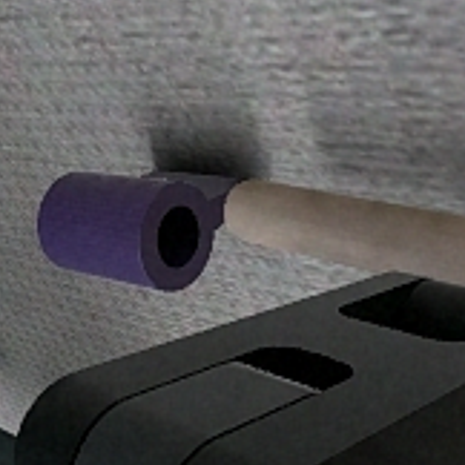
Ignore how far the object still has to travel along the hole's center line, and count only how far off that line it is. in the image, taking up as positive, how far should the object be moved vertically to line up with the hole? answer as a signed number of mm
-9.4 mm
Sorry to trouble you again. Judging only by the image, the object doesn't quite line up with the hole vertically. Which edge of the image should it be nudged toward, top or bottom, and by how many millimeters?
Bottom, 9.4 mm
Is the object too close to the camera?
Yes.
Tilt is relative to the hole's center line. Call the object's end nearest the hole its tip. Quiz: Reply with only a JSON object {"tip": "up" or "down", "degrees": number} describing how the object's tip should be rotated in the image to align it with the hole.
{"tip": "down", "degrees": 3}
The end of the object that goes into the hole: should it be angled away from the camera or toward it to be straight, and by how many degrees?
Toward the camera, 4°
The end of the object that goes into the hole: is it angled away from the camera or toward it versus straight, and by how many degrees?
Away from the camera, 4°
